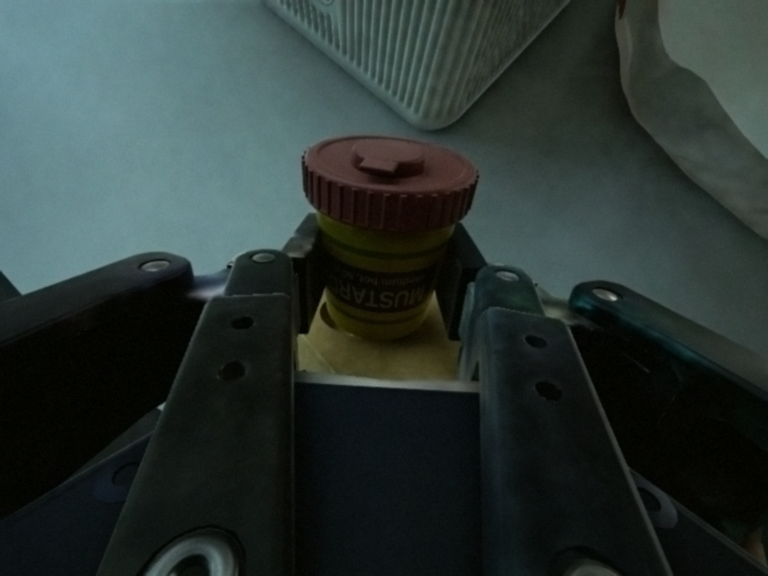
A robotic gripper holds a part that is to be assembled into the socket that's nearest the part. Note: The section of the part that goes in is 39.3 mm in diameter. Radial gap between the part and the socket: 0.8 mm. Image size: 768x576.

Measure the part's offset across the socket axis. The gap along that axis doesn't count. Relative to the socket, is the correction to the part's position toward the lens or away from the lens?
Away from the lens
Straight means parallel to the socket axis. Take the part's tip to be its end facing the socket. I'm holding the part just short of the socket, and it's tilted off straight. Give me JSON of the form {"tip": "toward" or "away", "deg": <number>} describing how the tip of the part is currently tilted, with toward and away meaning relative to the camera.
{"tip": "away", "deg": 15}
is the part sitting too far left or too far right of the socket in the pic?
too far right
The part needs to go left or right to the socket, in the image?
Left
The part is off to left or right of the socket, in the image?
Right
